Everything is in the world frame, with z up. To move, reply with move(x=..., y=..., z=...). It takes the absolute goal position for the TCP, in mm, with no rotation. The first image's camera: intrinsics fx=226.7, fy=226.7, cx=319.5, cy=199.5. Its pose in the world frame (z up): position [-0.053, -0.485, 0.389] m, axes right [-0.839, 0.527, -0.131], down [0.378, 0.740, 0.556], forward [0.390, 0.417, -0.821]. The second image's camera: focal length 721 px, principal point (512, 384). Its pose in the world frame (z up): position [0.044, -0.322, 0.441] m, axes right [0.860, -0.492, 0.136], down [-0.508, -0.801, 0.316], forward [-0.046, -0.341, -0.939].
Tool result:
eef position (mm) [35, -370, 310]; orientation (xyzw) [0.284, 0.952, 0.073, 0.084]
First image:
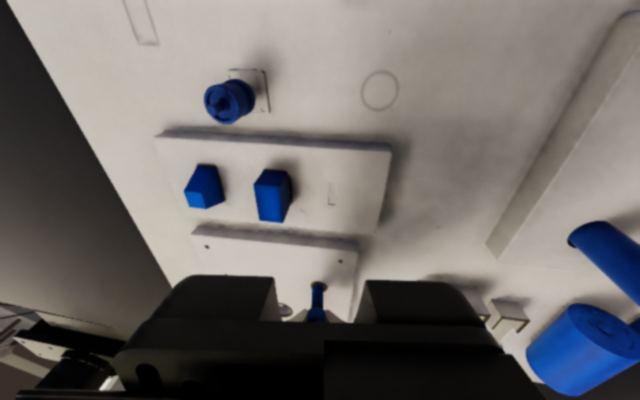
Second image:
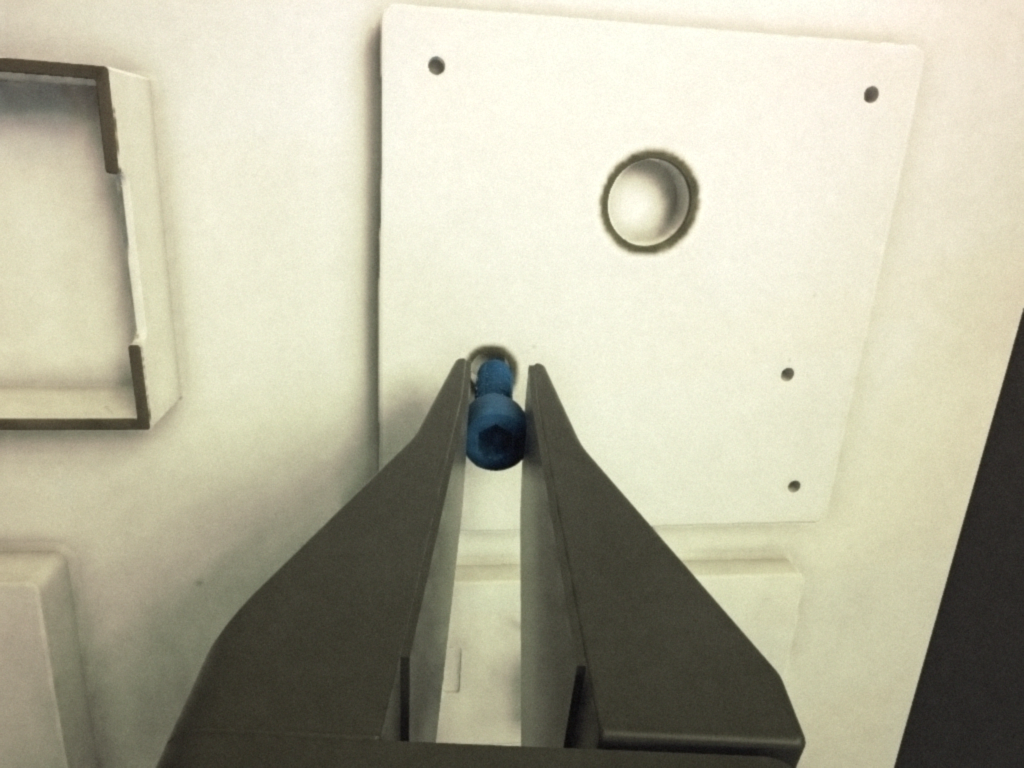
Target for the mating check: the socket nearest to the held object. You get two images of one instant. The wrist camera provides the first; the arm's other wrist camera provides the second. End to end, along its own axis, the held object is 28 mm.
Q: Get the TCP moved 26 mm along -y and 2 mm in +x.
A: move(x=37, y=-396, z=310)
